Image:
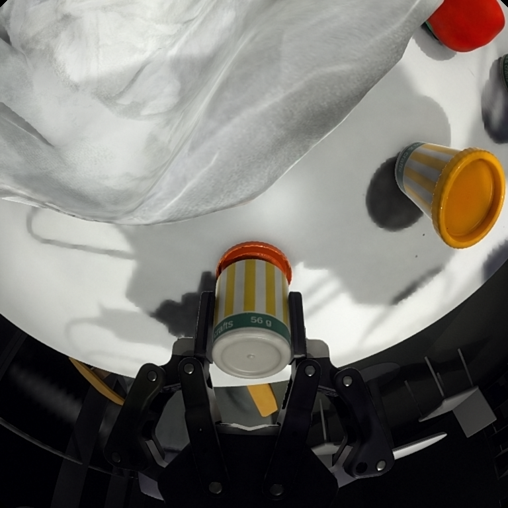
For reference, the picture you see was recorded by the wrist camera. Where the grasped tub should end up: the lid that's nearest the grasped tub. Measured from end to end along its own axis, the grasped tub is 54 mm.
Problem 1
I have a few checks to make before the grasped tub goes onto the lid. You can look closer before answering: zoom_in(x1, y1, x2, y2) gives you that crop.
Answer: zoom_in(180, 230, 350, 400)
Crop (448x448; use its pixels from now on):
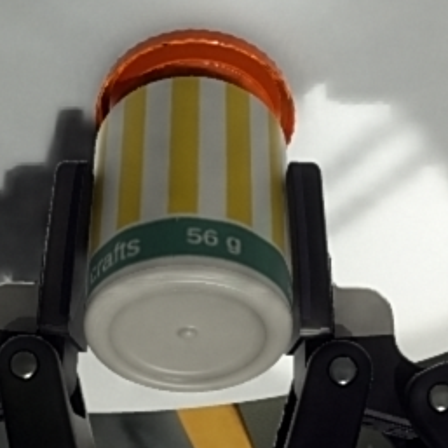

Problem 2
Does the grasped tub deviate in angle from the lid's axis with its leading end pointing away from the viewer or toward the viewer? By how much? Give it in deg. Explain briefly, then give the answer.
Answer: If it were straight, the grasped tub would be seen about 42° from end-on
It's seen about 38° from end-on
Its tail end leans 42 - 38 = 4° toward the viewer, so its leading end points away from the viewer
=> Away, 4°

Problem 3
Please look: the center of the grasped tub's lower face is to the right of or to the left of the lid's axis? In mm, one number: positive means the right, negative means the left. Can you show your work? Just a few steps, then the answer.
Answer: Leading end at [190, 158], lid at [194, 128]
Gap along the axis ≈ 11.4 mm
Pushed straight on, it lands at [191, 129]
Its miss has a component of 3.2 px to the left
Scale that way ≈ 3.92 px/mm
Offset = 3.2 / 3.92 = 0.8 mm
=> -0.8

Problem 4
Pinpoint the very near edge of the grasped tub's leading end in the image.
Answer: [192, 76]

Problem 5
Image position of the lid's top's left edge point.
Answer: [112, 126]

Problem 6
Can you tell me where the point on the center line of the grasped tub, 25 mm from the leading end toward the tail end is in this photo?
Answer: [189, 230]

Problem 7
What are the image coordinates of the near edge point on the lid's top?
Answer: [196, 59]

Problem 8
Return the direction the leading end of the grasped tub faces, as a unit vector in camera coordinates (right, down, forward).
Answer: [0.01, -0.48, 0.87]

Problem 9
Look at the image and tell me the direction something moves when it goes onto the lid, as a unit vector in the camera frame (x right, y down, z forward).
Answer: [0.01, -0.55, 0.84]

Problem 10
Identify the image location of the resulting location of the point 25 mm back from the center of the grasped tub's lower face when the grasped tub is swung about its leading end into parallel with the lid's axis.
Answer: [188, 236]
